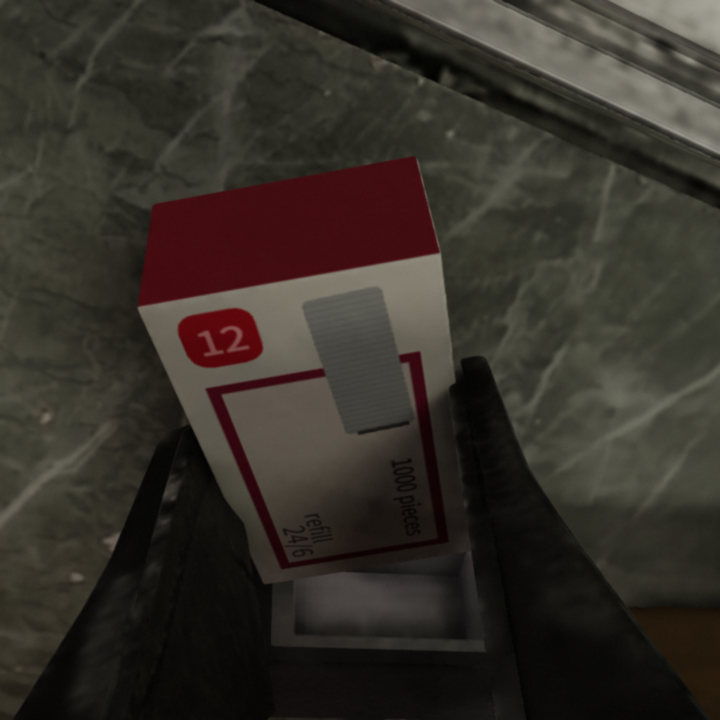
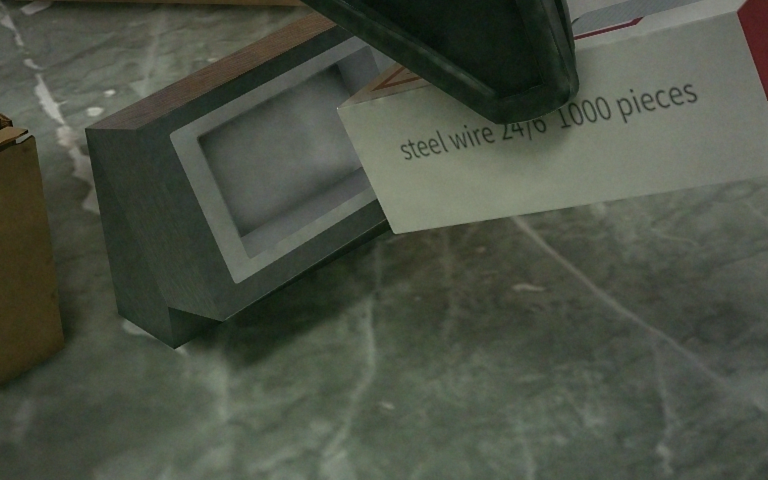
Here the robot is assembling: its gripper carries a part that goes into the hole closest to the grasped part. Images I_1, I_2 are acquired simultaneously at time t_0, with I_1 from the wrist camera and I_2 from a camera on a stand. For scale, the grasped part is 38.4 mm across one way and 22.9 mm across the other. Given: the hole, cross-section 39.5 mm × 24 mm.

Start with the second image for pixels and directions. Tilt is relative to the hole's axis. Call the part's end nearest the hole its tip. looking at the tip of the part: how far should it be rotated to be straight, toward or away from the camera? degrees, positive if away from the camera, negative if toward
+14°

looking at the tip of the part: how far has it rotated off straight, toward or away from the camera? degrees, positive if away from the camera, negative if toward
-14°

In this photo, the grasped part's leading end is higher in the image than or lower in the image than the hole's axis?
higher

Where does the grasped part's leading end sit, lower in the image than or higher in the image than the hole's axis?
higher

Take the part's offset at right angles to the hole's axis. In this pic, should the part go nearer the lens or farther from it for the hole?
Nearer

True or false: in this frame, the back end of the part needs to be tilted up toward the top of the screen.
False

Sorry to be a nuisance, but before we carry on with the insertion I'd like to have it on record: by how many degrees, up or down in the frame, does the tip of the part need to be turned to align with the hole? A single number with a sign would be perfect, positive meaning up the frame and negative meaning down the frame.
+11°

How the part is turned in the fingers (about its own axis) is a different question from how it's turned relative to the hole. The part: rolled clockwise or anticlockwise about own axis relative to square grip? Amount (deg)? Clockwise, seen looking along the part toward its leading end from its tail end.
5° anticlockwise

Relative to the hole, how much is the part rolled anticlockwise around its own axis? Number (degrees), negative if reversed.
2

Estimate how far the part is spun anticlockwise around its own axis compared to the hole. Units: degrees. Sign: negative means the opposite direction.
2
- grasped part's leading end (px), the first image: (362, 515)
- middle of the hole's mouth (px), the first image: (387, 585)
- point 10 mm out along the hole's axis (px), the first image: (395, 557)
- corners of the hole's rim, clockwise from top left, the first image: (293, 534), (470, 542), (487, 640), (293, 634)
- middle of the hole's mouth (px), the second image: (310, 149)
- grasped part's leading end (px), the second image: (425, 120)
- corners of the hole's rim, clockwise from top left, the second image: (195, 137), (368, 44), (413, 160), (249, 260)
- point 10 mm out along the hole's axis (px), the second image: (340, 151)
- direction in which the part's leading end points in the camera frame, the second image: [-0.75, 0.11, 0.66]
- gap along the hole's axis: 0.0250 m
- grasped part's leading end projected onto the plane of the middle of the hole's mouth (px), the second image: (344, 119)
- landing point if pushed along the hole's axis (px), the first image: (345, 590)

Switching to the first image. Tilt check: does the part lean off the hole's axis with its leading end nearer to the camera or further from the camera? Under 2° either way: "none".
further

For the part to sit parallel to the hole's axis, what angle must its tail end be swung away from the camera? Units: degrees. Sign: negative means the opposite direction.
8
